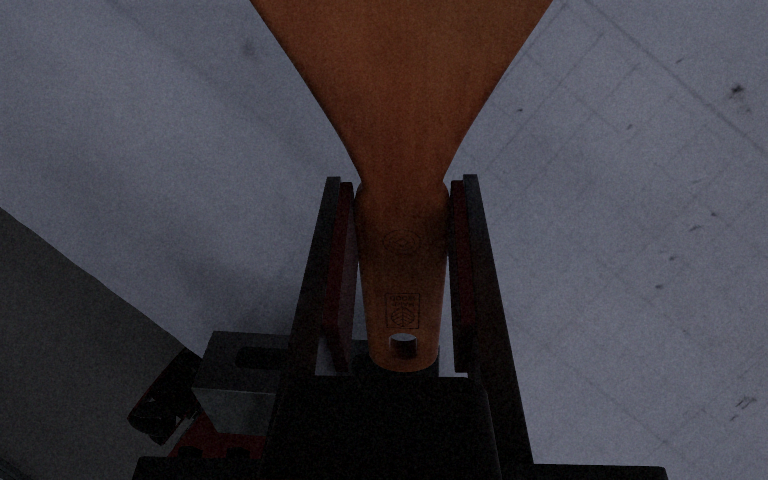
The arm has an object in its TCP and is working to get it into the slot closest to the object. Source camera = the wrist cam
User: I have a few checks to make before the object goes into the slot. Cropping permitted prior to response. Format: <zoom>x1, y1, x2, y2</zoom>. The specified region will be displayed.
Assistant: <zoom>280, 120, 570, 410</zoom>
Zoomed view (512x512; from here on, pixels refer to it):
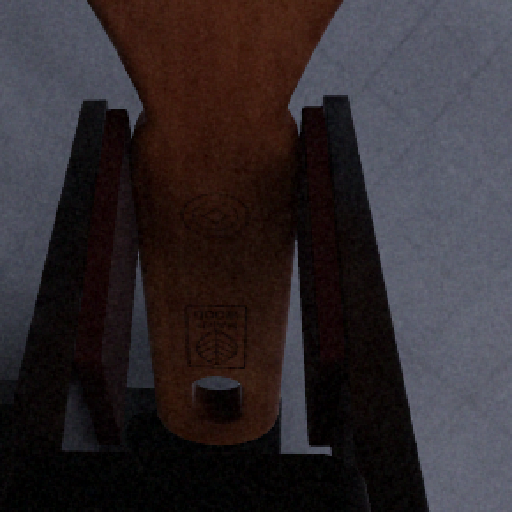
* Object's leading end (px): (218, 431)
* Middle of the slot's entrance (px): (186, 435)
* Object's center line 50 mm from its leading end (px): (216, 300)
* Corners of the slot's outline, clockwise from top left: (130, 412), (247, 420), (245, 459), (124, 450)
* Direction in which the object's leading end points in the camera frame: [0.03, 0.65, 0.76]
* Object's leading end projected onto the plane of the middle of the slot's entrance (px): (218, 435)
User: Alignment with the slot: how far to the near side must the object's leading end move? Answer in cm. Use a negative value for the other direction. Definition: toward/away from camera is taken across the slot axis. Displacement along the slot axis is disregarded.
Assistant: -0.03
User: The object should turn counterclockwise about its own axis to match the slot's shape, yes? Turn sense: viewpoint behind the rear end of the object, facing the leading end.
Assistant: No
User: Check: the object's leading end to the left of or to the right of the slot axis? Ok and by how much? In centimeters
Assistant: Right, 0.69 cm
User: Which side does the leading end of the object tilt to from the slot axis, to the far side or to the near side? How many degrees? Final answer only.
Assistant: Far side, 4 degrees
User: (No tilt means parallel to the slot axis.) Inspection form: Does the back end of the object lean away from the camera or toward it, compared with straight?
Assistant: The back end leans 4° toward the camera.
